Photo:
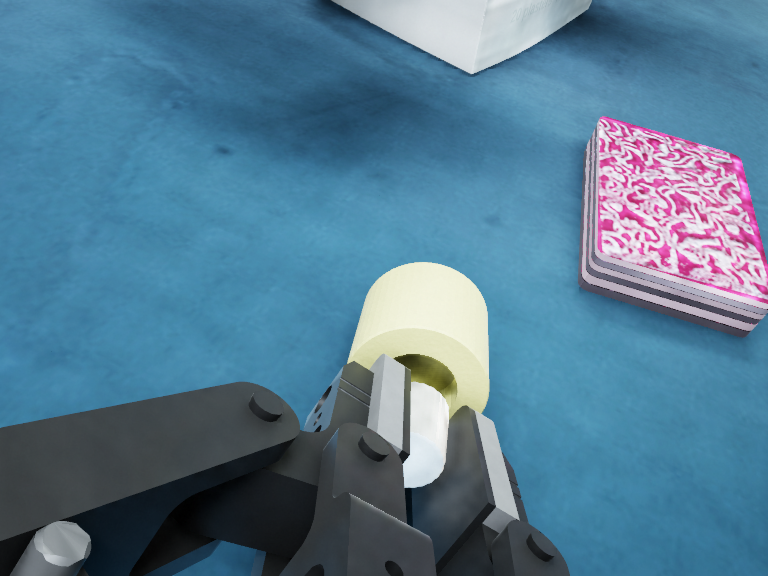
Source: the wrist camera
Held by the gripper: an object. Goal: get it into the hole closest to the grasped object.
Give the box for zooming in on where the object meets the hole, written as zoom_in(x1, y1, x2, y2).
zoom_in(350, 310, 510, 470)
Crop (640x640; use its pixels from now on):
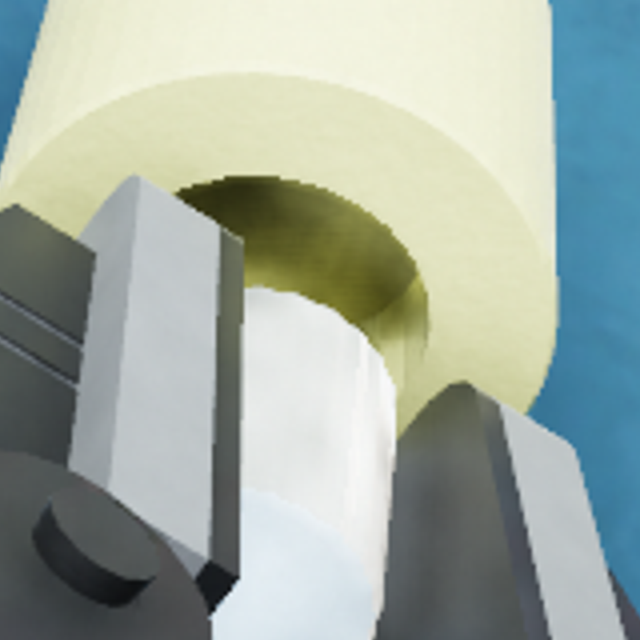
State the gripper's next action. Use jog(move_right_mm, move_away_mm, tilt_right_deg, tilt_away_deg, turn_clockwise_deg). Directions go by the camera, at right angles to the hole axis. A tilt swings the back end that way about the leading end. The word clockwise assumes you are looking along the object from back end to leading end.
jog(-0.1, -2.7, 1, 0, 0)
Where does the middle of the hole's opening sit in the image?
[262, 314]
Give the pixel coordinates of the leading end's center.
[254, 398]
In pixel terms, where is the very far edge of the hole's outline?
[246, 443]
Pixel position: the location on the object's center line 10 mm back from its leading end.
[236, 519]
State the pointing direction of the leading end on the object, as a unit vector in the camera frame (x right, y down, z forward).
[0.13, -0.48, 0.87]
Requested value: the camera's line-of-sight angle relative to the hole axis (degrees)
38
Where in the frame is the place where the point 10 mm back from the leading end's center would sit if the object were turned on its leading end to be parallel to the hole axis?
[238, 519]
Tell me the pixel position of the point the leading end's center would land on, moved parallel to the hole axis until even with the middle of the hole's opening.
[260, 351]
